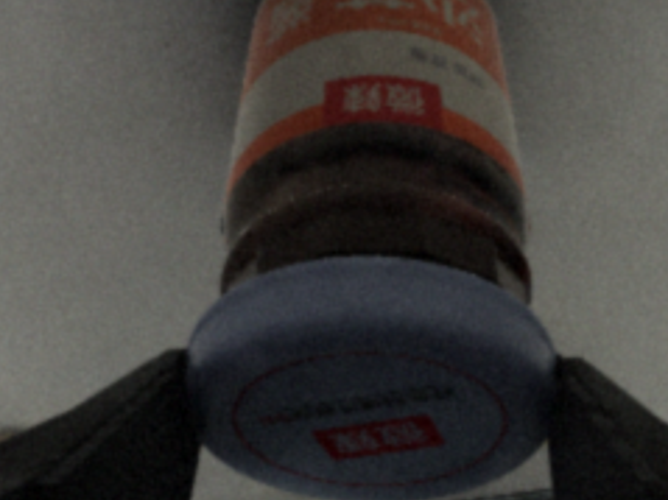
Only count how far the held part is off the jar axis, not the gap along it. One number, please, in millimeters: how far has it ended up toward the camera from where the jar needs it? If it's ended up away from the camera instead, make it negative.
+5.9 mm

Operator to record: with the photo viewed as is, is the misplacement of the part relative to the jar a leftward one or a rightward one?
Leftward

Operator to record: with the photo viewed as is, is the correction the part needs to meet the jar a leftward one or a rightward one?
Rightward
